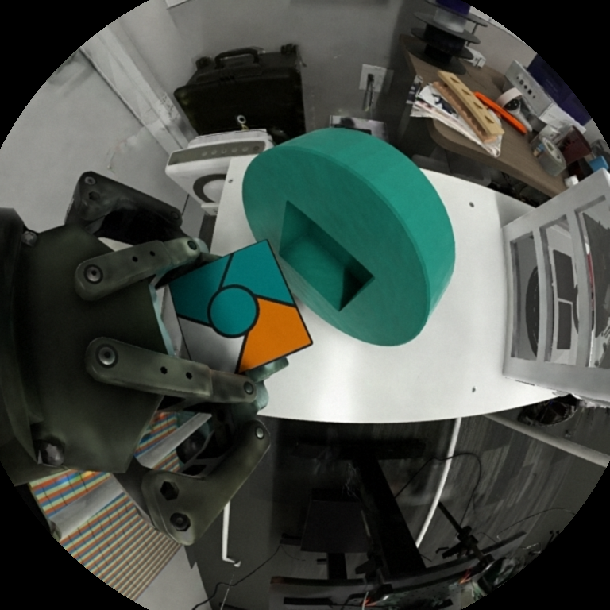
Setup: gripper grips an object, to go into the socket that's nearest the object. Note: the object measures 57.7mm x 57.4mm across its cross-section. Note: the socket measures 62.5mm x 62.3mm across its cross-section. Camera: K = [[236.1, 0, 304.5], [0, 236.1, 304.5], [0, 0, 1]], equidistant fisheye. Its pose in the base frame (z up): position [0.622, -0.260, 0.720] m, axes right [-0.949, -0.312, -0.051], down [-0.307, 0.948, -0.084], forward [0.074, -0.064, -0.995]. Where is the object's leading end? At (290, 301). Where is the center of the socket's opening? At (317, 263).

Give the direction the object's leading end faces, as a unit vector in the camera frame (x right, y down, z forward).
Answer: [0.91, -0.38, 0.13]

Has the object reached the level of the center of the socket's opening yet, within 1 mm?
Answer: No

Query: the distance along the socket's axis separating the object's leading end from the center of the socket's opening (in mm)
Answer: 28 mm

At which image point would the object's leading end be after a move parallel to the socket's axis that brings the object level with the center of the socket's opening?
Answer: (321, 271)

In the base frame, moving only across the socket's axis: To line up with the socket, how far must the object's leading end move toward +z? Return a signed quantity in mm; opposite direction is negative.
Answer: 4

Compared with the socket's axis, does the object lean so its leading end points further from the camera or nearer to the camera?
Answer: Nearer

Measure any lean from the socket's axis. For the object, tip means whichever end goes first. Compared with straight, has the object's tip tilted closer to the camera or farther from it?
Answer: Closer to the camera.

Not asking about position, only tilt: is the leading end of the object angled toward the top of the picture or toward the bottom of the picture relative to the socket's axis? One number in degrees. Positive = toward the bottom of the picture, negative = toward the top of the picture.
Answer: 20

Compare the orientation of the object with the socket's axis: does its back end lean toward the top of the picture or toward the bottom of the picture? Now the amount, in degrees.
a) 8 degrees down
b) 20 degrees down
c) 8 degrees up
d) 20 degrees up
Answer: d

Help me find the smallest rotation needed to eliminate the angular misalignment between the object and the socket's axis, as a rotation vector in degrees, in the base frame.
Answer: [4, -10, 21]

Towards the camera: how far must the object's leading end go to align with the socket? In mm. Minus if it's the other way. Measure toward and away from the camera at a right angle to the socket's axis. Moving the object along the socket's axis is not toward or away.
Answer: 3

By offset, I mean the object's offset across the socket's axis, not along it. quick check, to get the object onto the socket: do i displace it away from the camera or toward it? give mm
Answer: toward the camera, 3 mm

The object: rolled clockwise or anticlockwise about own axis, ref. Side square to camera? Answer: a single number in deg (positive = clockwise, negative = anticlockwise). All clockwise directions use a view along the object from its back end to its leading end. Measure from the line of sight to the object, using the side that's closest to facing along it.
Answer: -12

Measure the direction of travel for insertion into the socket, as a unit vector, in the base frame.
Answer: [-0.42, -0.86, -0.30]
